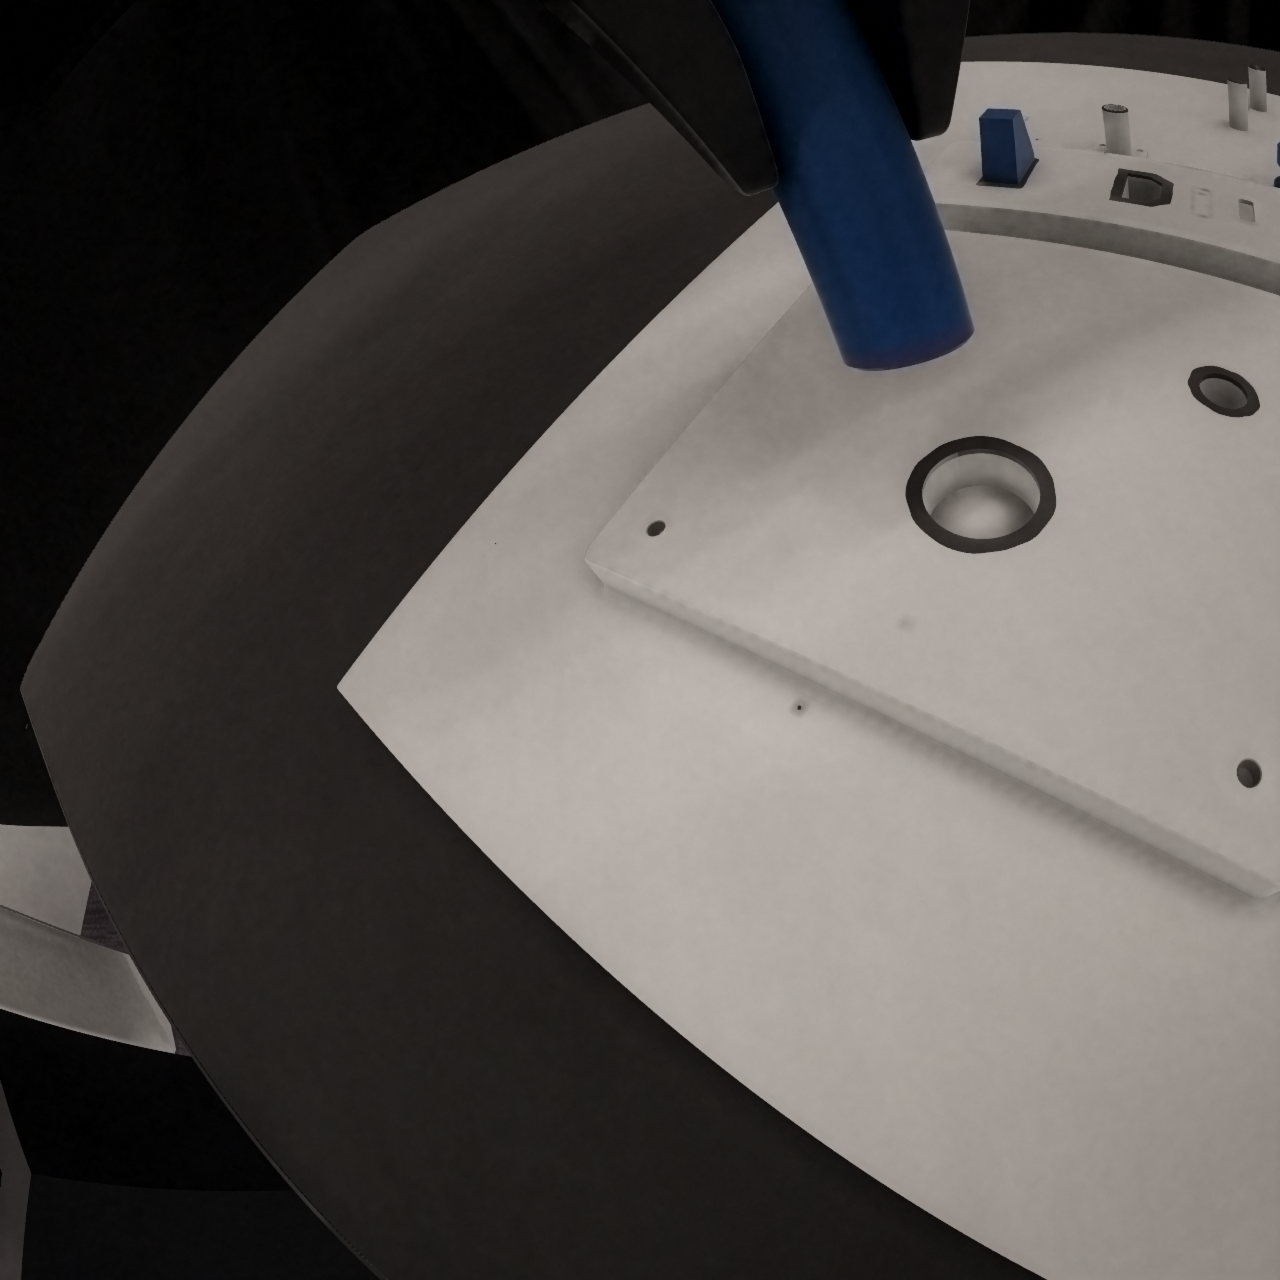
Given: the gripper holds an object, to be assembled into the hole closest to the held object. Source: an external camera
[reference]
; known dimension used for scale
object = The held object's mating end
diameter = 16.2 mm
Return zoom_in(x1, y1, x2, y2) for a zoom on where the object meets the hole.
zoom_in(500, 0, 1210, 710)
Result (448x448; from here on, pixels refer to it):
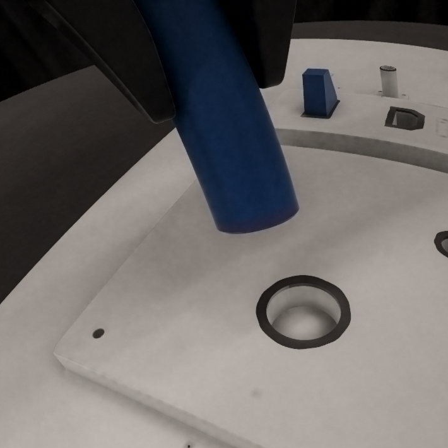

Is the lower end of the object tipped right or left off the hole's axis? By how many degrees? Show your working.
Lower end at (258, 218)
30 mm back along its center line: (196, 63)
If it were straight, that would be at (215, 62)
The difference has a component of 22.4 px left
At about 6.26 px/mm, that's 22.4 / 6.26 = 3.6 mm
Its rear end leans asin(3.6 / 30) = 7° that way, so its lower end points right
Answer: Right, 7°

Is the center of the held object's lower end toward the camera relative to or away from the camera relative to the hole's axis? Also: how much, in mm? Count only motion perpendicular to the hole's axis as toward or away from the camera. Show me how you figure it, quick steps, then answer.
Lower end at (258, 218), hole at (303, 310)
Gap along the axis ≈ 25.1 mm
Pushed straight in, it lands at (274, 310)
Its miss has a component of 1.4 px away from the camera
Scale that way ≈ 3.29 px/mm
Offset = 1.4 / 3.29 = 0.4 mm
Answer: Away, 0.4 mm

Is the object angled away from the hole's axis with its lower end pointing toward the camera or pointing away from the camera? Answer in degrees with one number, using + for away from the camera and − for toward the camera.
-18

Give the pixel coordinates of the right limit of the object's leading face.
(300, 209)

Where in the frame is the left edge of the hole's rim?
(266, 312)

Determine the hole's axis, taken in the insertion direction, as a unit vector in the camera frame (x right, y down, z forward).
[0.42, 0.51, 0.75]

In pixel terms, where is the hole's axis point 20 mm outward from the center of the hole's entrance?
(297, 238)

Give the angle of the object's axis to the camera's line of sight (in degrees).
74°

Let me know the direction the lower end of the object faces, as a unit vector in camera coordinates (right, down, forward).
[0.43, 0.74, 0.51]

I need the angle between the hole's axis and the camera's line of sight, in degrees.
43°
